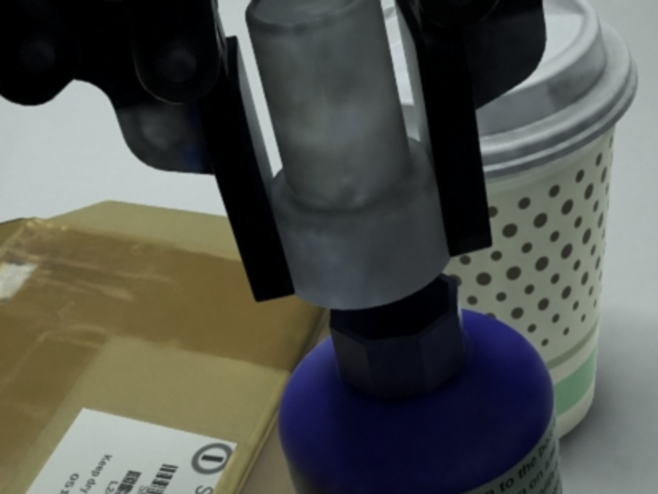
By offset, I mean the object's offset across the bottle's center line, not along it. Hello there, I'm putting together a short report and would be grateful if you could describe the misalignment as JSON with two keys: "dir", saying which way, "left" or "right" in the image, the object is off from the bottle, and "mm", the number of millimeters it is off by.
{"dir": "left", "mm": 3}
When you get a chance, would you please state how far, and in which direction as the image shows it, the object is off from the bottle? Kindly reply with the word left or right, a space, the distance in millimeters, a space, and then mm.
left 3 mm
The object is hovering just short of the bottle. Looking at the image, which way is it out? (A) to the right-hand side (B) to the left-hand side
B
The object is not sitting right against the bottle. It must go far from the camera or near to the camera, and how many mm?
Far from the camera, by 1 mm.
